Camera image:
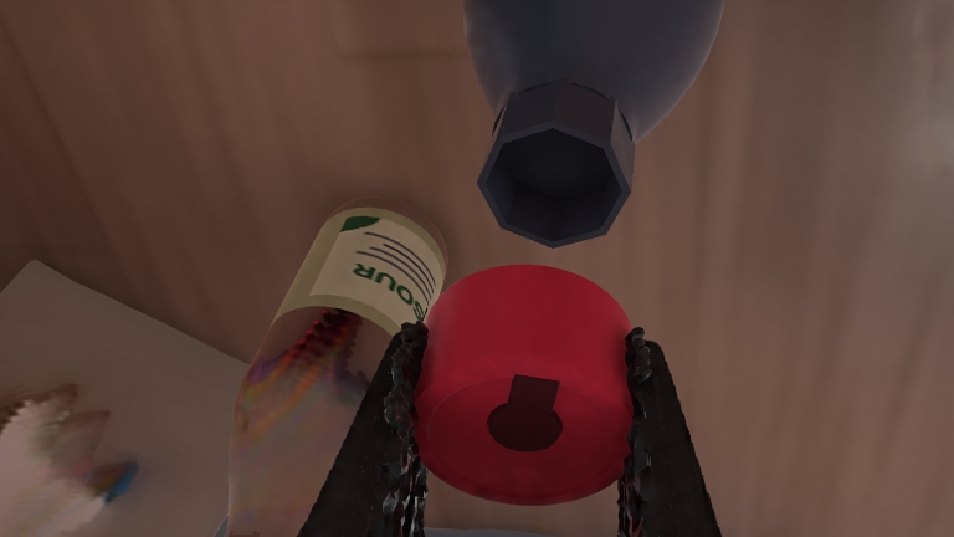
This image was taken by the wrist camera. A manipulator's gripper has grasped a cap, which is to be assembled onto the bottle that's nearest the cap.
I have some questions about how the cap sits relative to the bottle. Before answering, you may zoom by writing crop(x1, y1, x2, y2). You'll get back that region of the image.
crop(320, 27, 830, 537)
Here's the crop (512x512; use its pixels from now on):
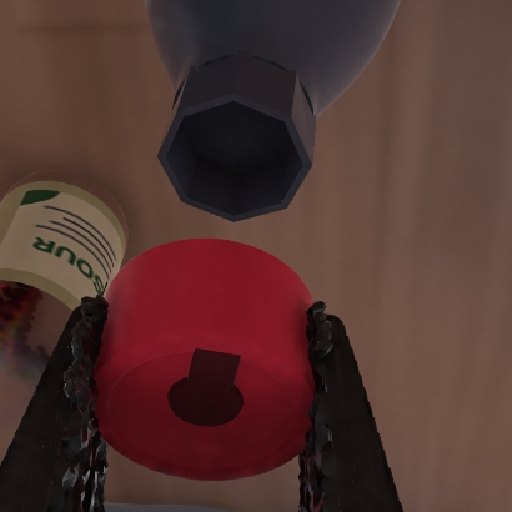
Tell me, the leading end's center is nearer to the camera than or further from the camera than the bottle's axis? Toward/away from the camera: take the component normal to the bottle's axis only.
further
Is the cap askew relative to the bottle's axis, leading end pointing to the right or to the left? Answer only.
left
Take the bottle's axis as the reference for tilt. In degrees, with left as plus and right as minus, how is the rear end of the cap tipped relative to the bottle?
-5°
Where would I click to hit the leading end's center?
(209, 316)
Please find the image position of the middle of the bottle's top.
(233, 161)
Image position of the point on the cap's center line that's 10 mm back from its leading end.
(205, 366)
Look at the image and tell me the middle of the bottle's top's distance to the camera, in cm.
15.4 cm
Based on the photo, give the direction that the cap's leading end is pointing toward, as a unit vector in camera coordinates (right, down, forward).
[0.10, -0.66, 0.75]
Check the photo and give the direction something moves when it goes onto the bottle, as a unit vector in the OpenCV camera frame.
[0.18, -0.64, 0.75]
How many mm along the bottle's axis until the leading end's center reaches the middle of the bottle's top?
30.7 mm
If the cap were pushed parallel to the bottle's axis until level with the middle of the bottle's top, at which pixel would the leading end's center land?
(232, 195)
